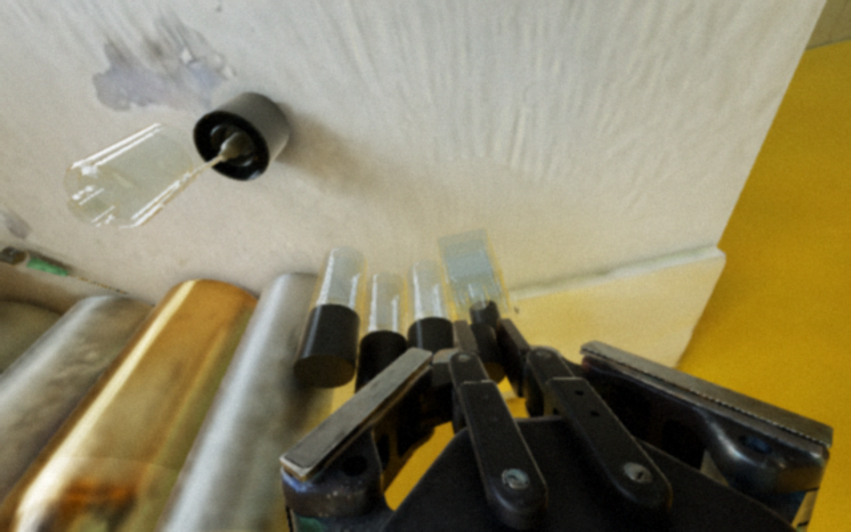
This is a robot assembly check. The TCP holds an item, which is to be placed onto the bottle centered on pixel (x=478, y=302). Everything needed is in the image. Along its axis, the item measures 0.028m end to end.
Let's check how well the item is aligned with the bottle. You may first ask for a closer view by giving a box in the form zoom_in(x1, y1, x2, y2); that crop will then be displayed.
zoom_in(410, 260, 550, 400)
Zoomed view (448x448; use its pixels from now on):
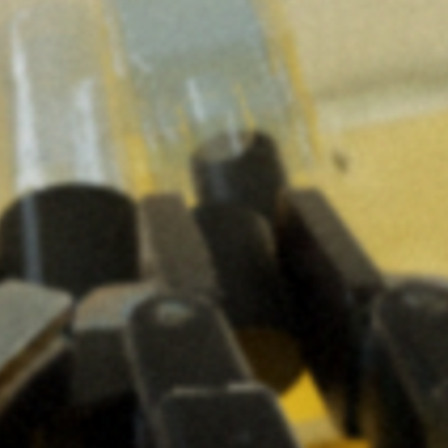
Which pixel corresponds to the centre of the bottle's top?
(220, 138)
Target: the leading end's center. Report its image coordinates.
(214, 241)
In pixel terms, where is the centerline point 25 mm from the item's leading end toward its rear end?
(243, 357)
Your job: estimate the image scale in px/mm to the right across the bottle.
5.5
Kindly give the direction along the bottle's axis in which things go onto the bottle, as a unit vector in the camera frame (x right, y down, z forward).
[-0.07, -0.63, 0.77]
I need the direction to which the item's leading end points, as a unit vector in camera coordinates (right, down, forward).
[-0.04, -0.53, 0.85]
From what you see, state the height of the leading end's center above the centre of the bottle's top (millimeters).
18.0 mm
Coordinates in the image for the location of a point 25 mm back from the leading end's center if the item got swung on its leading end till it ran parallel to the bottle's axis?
(245, 369)
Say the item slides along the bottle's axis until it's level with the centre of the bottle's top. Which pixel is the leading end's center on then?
(196, 165)
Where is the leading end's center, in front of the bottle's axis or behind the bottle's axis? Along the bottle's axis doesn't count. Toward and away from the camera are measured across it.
Behind
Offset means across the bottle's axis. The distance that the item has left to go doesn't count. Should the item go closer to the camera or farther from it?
Closer
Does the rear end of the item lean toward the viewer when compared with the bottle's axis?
Yes
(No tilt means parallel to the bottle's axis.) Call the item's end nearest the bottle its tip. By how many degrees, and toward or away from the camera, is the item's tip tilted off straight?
7 degrees, away from the camera.
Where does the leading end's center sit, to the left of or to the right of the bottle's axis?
Left
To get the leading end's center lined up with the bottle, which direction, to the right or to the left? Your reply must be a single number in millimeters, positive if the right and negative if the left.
5.6
